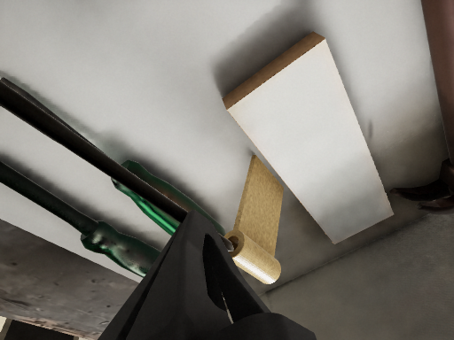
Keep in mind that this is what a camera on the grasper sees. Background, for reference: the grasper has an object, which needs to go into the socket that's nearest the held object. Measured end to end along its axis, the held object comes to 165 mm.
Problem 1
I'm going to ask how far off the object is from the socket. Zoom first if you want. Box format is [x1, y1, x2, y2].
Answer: [190, 220, 290, 320]
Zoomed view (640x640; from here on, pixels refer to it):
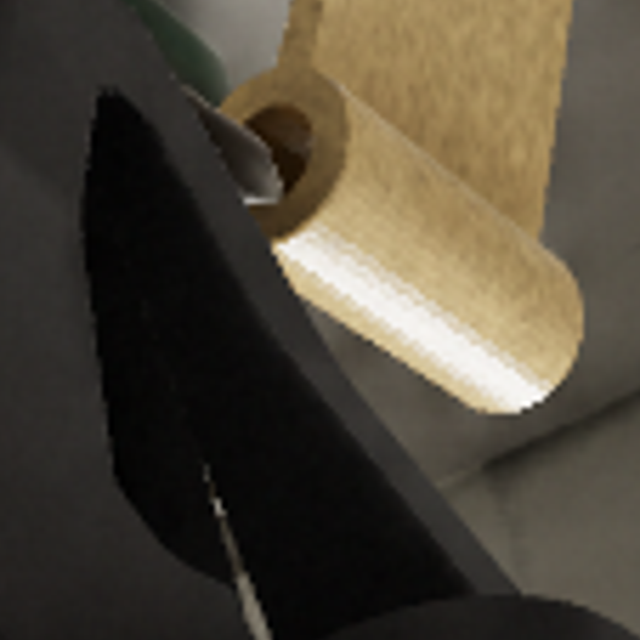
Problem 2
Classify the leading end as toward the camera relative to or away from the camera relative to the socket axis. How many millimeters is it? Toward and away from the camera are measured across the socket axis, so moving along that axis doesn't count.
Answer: Toward, 4.6 mm
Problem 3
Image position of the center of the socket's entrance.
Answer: (268, 153)
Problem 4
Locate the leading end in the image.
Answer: (274, 193)
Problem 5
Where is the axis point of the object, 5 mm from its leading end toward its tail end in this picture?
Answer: (238, 169)
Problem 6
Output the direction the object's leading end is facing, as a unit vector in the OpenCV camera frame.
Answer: [0.64, 0.58, 0.51]
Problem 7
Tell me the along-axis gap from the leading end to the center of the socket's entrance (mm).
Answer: 1.4 mm
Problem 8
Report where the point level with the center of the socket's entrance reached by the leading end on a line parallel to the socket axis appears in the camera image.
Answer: (283, 200)
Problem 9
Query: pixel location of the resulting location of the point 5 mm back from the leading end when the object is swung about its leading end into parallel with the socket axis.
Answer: (242, 170)
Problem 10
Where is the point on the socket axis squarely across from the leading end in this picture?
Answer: (259, 147)
